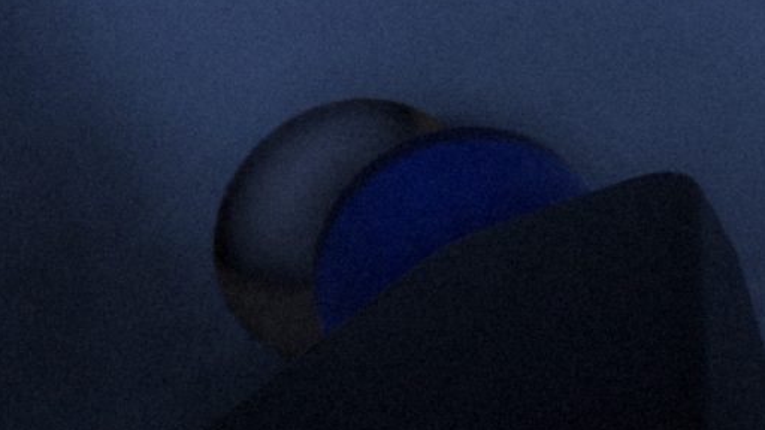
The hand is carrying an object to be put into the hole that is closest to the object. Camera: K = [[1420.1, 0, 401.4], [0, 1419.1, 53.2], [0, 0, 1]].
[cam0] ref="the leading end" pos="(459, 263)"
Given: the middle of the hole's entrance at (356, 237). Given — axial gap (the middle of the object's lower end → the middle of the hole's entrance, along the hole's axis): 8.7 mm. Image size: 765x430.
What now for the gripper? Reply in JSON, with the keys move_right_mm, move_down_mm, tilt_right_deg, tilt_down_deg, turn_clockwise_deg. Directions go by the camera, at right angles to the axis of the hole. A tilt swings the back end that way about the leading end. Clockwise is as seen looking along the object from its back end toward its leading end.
{"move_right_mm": -3.4, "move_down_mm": 1.3, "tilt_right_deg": 7, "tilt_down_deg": -4, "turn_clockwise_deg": 0}
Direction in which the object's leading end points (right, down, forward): [-0.17, -0.30, 0.94]
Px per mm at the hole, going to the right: 16.3
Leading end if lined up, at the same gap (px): (399, 292)
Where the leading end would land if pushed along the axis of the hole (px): (411, 211)
